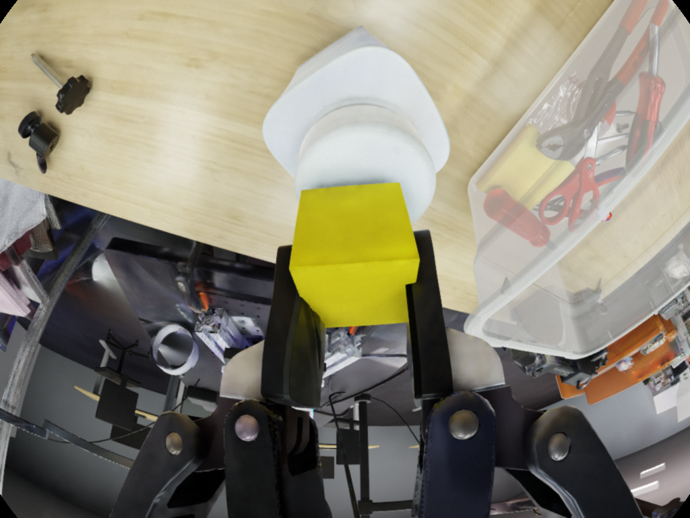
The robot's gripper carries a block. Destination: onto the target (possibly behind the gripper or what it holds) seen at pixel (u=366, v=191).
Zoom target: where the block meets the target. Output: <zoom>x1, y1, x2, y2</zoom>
<zoom>170, 60, 500, 390</zoom>
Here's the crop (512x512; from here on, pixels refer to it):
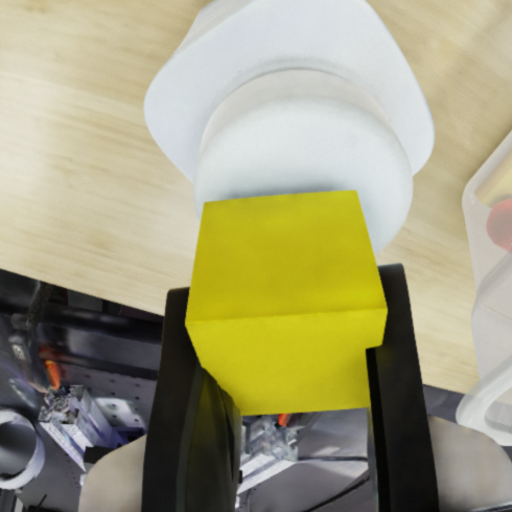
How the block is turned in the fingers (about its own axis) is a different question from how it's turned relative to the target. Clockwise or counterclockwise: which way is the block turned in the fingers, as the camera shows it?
clockwise
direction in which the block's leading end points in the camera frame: [-0.01, -0.76, 0.65]
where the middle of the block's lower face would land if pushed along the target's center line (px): x=284, y=236
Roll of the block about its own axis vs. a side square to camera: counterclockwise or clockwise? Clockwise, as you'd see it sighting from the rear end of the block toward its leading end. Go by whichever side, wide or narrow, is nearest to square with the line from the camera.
counterclockwise
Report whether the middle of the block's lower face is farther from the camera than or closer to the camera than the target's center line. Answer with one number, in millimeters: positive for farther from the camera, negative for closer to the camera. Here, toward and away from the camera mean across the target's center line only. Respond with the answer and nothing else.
7
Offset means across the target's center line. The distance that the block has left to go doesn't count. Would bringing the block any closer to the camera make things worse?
No
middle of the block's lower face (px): x=285, y=251
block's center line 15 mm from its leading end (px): x=288, y=316
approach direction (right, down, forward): [-0.01, -0.75, 0.66]
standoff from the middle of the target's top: 4 mm
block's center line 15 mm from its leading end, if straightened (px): x=288, y=315
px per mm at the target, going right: 5.7
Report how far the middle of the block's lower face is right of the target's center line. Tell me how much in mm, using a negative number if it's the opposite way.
-4
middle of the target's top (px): x=304, y=203
